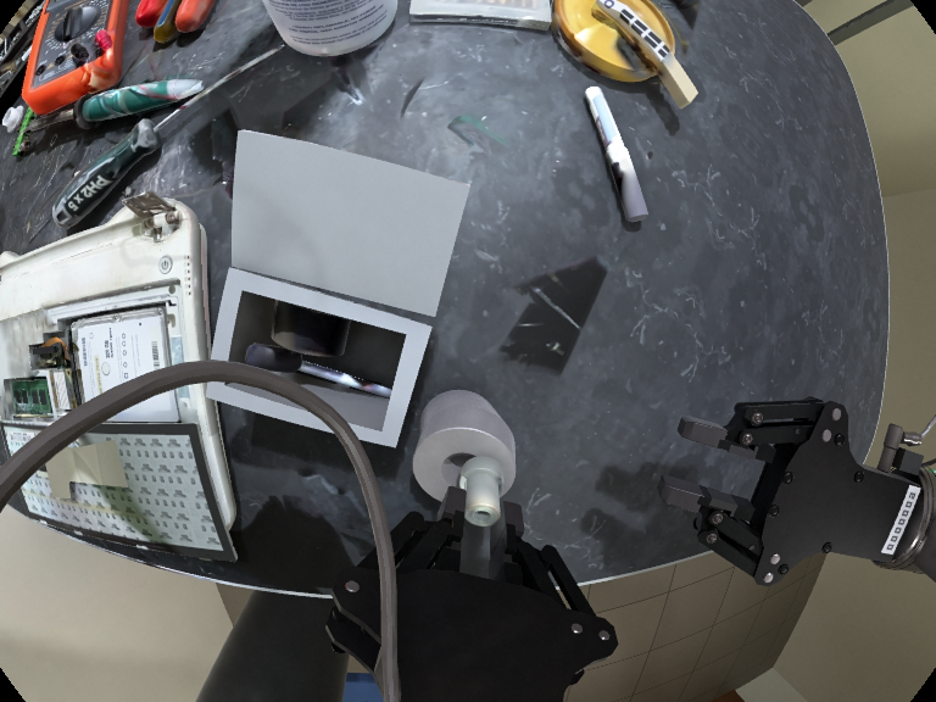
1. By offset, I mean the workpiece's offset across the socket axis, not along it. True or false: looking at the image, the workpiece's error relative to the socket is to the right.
True
